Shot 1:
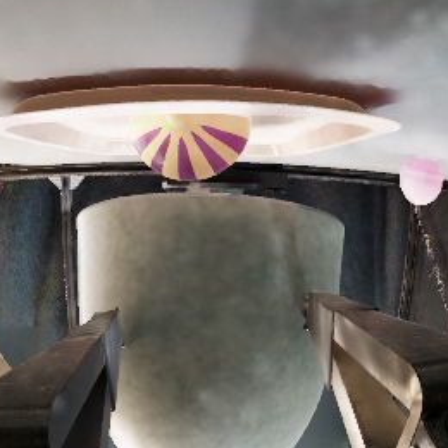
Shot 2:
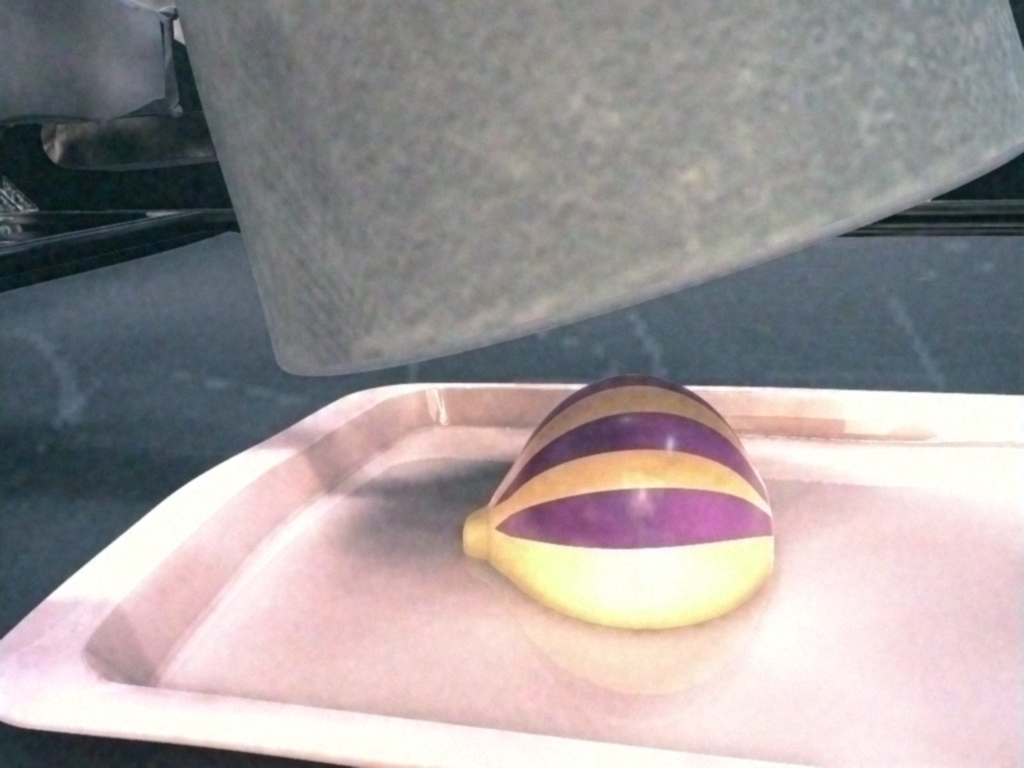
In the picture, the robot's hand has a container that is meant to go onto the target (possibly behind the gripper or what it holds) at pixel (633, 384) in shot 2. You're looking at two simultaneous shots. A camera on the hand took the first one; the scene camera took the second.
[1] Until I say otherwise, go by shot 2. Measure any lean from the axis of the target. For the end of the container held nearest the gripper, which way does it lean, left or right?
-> left
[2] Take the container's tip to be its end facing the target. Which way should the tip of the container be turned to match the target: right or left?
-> Left
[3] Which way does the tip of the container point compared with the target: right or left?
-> Right
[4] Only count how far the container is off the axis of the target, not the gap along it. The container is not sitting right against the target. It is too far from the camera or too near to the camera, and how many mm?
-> Too far from the camera, by 10.8 mm.
